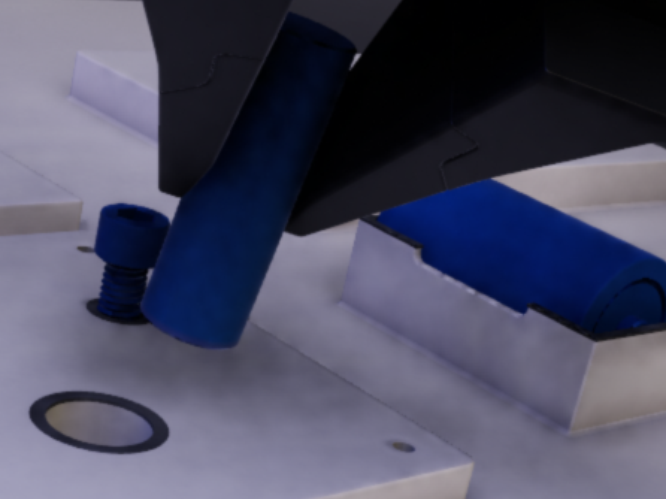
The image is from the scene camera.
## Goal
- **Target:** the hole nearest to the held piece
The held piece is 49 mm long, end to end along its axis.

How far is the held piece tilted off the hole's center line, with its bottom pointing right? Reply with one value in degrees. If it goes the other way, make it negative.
-10
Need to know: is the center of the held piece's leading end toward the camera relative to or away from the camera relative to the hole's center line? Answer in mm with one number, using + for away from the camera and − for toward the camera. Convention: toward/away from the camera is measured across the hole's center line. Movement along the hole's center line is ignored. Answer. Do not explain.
-0.7
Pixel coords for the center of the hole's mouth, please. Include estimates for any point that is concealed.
(99, 421)
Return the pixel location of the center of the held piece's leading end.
(188, 325)
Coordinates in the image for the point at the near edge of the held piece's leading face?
(186, 344)
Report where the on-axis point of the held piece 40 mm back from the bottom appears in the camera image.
(283, 85)
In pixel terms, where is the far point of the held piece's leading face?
(190, 308)
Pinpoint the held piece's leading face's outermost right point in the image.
(237, 343)
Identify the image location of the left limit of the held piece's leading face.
(138, 307)
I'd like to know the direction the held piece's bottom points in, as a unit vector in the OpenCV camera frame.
[-0.37, 0.87, 0.33]
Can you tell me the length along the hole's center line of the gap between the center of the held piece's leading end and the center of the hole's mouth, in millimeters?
18.8 mm
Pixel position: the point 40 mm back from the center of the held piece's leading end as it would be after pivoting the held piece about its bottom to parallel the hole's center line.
(237, 73)
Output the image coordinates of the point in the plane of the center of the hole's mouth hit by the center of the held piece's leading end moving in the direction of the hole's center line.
(167, 435)
